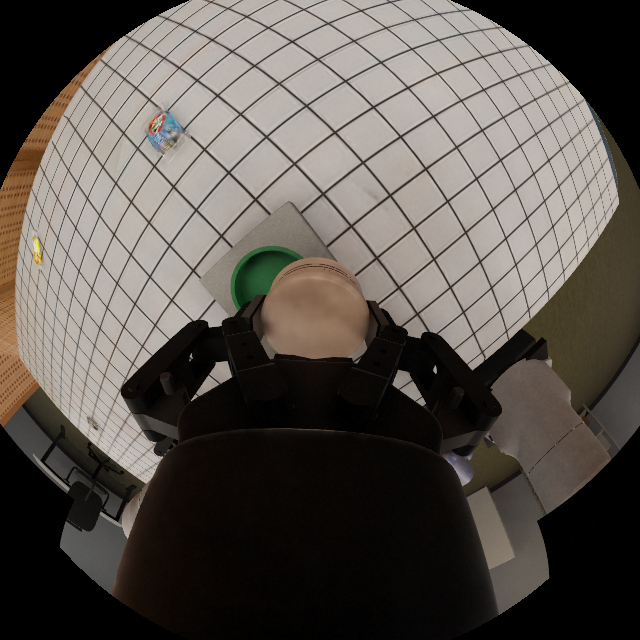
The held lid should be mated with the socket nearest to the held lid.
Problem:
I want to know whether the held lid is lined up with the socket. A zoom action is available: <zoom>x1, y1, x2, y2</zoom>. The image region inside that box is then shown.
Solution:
<zoom>130, 160, 420, 450</zoom>
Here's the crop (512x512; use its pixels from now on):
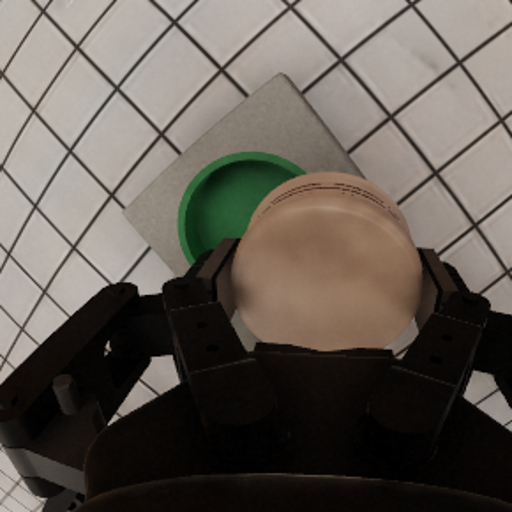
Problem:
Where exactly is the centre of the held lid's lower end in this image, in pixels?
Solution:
[328, 251]
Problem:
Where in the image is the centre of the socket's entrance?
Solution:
[252, 231]
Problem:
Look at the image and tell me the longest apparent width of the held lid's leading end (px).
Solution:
165 px
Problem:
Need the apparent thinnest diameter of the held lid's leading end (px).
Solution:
147 px
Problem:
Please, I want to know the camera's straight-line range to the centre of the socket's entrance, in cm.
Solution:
19.6 cm
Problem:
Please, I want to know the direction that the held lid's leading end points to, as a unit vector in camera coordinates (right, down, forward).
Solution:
[0.01, -0.52, 0.85]
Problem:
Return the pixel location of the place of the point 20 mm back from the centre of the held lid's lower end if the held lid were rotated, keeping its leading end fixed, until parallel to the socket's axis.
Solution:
[328, 272]
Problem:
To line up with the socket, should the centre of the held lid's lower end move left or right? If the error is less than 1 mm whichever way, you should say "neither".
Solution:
Left
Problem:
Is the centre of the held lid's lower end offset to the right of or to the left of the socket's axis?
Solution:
Right
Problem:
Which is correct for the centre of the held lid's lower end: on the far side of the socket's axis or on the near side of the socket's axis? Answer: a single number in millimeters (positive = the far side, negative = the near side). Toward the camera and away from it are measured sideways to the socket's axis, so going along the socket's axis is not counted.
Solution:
-11.6
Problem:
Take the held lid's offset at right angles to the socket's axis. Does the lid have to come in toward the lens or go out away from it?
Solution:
out
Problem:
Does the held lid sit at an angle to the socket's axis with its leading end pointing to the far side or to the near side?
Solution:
Near side
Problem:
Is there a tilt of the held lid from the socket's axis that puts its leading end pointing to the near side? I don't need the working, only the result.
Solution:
Yes
